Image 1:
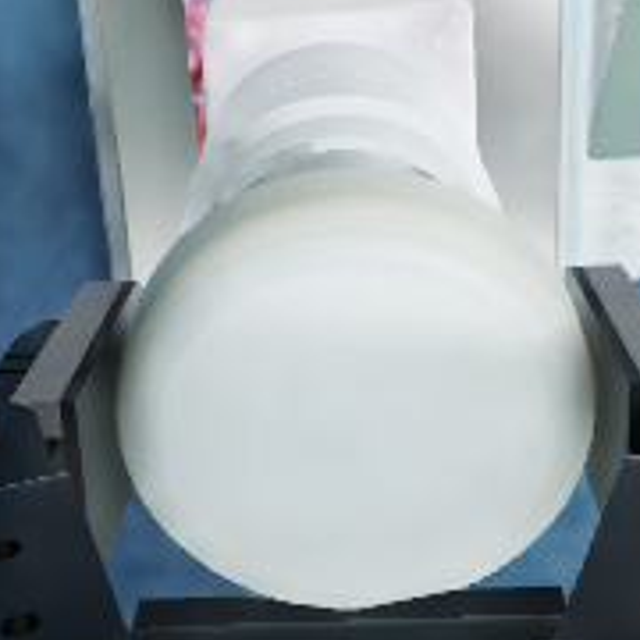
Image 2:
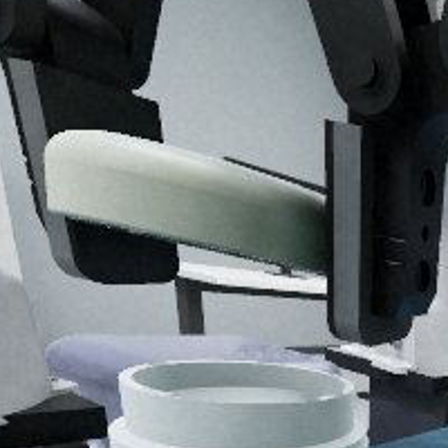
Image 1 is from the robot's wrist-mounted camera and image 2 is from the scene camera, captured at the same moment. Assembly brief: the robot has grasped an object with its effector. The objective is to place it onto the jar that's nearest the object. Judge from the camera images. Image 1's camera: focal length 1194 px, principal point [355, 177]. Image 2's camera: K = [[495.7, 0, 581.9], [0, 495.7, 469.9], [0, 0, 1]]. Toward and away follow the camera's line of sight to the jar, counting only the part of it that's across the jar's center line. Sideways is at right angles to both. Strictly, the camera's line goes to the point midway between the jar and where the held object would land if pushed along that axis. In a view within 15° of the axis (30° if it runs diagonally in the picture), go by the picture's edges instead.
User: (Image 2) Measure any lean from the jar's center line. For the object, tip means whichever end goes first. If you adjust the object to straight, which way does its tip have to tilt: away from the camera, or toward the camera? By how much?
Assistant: Away from the camera, 2 degrees
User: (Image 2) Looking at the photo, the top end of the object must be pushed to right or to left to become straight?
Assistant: left
